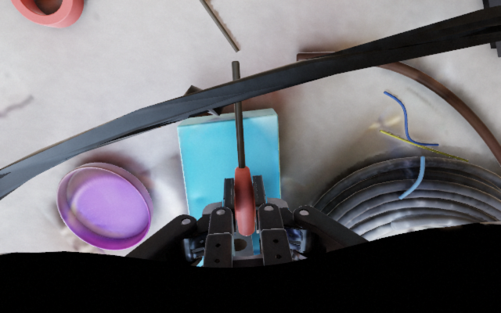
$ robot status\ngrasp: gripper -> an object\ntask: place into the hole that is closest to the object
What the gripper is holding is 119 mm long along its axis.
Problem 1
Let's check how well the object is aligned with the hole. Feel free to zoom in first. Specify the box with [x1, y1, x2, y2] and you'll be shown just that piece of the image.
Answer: [180, 160, 300, 280]
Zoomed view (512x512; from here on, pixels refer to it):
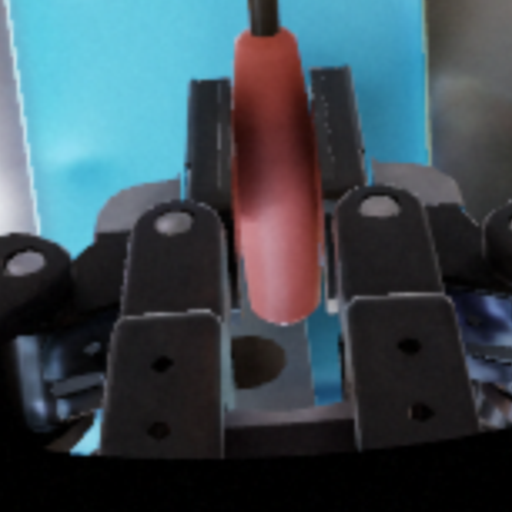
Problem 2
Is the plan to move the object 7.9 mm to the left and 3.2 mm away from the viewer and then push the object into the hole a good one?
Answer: Yes. It's already straight, so go ahead.
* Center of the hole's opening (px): (244, 361)
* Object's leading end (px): (285, 310)
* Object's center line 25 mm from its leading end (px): (276, 180)
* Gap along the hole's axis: 11.9 mm
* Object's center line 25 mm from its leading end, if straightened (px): (276, 181)
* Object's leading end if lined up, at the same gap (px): (238, 304)
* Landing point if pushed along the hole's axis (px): (290, 368)
